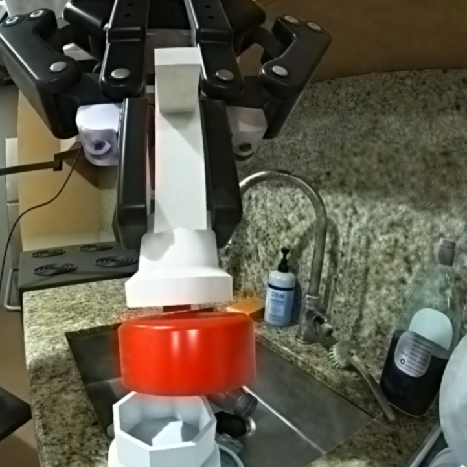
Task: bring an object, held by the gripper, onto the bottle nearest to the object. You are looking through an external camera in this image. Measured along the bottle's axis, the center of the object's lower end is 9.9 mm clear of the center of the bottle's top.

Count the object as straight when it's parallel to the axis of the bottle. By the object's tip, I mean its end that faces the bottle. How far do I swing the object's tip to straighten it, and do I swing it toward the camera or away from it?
19°, away from the camera

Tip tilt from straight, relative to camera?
19° toward the camera.

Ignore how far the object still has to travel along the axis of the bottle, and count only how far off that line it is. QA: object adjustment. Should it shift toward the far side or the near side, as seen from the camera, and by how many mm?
Near side, 3 mm

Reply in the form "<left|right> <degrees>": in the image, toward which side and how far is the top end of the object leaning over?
left 4

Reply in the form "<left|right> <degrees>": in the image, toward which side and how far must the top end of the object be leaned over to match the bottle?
right 4

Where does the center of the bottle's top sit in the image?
x=163, y=413

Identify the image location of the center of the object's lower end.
x=188, y=376

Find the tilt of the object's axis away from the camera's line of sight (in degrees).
76 deg

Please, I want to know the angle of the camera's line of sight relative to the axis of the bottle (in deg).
50 deg

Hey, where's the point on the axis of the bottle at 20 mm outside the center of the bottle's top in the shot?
x=162, y=344

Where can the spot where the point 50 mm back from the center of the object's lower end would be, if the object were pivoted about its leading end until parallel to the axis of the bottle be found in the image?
x=195, y=161

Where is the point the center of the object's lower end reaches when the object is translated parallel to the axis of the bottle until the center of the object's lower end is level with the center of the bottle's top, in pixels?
x=187, y=407
